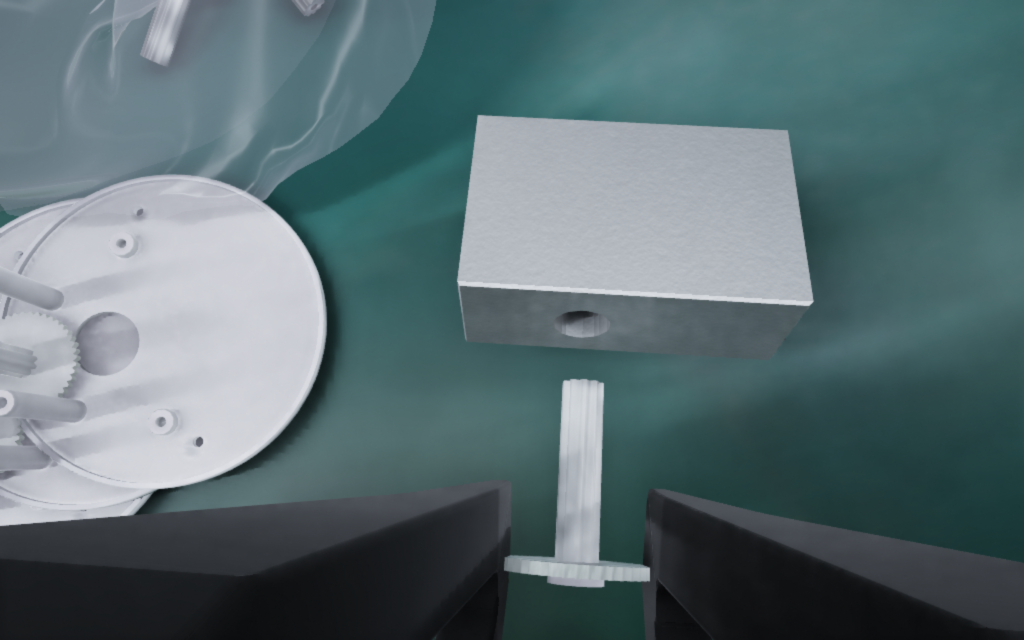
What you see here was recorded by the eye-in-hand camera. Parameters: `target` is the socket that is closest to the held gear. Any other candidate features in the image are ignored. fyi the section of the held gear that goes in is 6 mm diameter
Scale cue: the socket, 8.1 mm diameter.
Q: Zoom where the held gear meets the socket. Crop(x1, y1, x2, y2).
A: crop(340, 130, 770, 560)
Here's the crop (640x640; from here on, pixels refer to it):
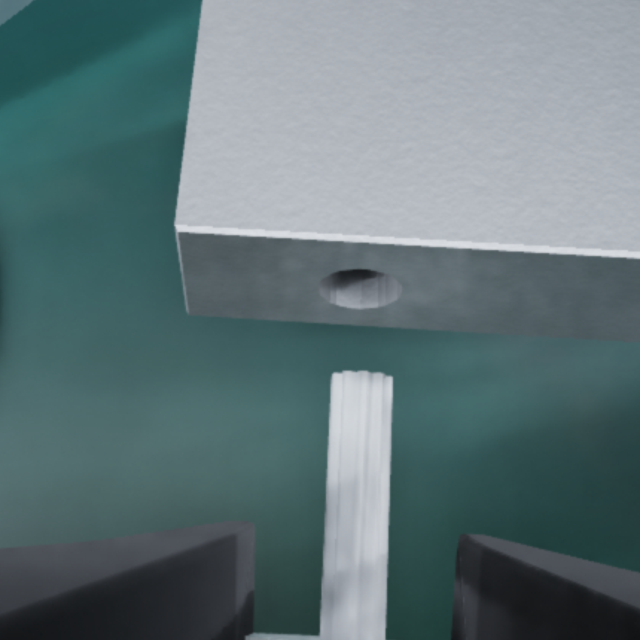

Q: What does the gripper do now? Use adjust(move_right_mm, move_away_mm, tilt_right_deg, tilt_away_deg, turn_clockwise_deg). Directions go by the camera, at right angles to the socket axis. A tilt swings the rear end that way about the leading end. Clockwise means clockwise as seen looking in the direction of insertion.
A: adjust(-0.4, -4.5, 1, -12, 0)
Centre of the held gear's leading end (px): (361, 377)
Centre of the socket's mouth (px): (359, 289)
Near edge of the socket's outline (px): (360, 269)
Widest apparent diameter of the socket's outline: 84 px
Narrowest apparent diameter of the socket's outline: 39 px
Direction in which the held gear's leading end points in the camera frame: [0.06, -0.96, 0.28]
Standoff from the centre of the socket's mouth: 7 mm
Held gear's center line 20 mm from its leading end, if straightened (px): (356, 585)
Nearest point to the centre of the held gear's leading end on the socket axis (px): (358, 357)
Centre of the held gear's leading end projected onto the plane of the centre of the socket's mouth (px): (363, 310)
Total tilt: 12°
